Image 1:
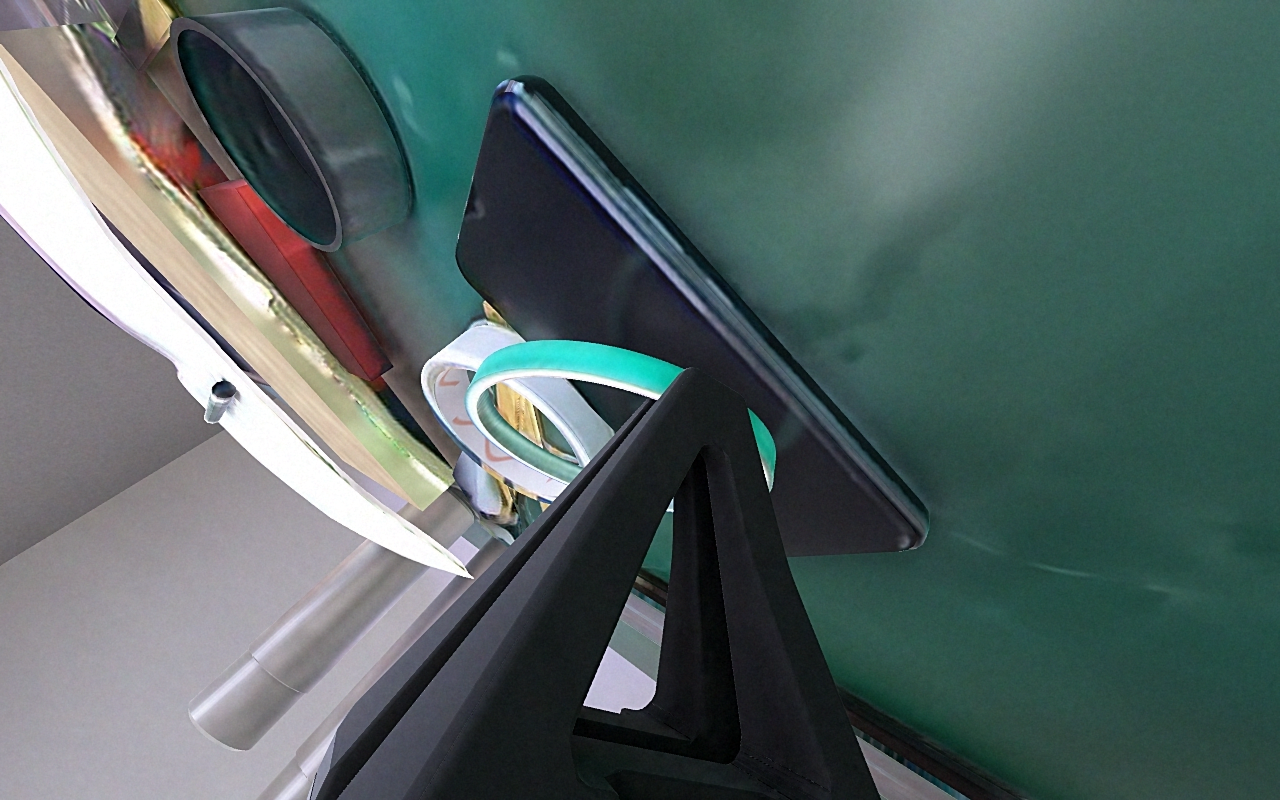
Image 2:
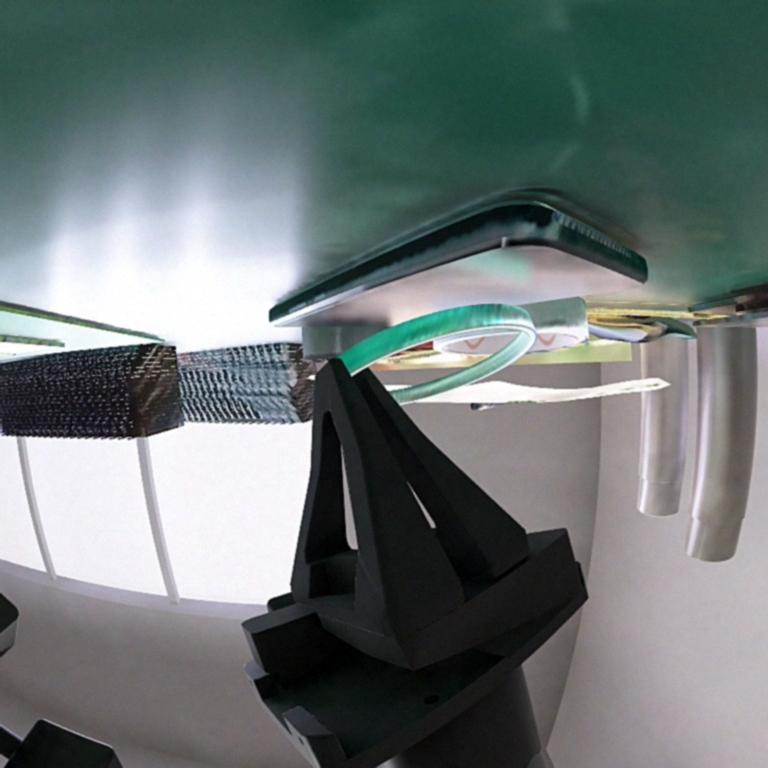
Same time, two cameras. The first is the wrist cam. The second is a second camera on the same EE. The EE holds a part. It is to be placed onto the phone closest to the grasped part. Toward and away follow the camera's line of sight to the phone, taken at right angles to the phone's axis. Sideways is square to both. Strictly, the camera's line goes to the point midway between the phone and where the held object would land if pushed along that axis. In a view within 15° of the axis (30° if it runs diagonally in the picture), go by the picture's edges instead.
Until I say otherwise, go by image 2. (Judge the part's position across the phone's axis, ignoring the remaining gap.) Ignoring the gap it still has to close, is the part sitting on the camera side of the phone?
Yes
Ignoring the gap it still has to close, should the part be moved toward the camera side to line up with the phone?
No
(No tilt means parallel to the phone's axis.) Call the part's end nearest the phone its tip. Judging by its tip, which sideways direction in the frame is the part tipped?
Left
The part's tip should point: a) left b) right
b
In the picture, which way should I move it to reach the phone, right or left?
left
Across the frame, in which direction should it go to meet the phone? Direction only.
left
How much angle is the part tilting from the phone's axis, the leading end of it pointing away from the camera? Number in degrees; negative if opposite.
16.6
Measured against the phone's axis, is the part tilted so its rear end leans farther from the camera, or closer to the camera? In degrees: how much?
16.6 deg closer
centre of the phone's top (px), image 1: (656, 387)
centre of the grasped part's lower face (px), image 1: (621, 435)
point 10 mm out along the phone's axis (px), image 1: (638, 408)
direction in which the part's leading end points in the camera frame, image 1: [0.25, -0.84, 0.48]
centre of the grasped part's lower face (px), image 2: (428, 357)
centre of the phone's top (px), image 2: (421, 305)
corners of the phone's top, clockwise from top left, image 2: (265, 327), (529, 236), (655, 287), (388, 327)
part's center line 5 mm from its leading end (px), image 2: (432, 369)
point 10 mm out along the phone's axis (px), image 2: (422, 331)
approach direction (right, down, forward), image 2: [-0.05, -1.00, -0.05]
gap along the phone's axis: 20 mm
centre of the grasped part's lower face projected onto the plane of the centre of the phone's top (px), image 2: (425, 305)
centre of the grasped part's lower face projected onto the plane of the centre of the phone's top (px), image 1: (658, 391)
